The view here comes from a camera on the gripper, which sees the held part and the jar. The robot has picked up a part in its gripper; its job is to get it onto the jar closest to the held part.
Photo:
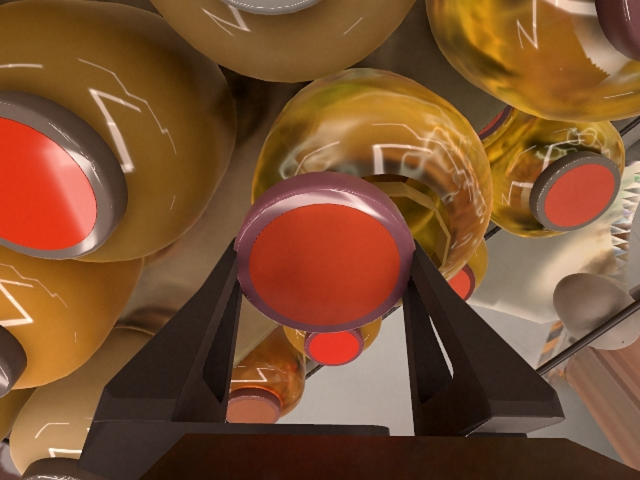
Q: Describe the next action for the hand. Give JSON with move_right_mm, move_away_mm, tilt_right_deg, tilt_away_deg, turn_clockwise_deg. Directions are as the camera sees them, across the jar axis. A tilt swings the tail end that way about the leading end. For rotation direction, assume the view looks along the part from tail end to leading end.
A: {"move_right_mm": 25.4, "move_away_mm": 12.5, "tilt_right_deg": 0, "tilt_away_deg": 1, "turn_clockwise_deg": 0}
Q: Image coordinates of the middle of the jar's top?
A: (382, 253)
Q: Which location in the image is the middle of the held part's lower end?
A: (323, 250)
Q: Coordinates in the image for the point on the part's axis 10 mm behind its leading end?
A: (324, 263)
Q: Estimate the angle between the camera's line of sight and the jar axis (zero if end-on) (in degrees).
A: 36
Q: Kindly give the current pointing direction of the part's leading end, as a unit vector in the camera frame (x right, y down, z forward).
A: [-0.02, -0.53, 0.85]
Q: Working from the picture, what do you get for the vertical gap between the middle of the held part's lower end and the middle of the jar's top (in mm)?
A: 7.7
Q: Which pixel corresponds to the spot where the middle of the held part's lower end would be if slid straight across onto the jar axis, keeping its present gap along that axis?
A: (385, 263)
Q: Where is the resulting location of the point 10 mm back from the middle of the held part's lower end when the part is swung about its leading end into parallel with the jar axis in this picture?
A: (324, 264)
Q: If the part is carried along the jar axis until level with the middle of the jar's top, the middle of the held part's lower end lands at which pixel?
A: (323, 240)
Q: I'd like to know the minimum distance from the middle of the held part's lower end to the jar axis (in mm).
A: 28.3
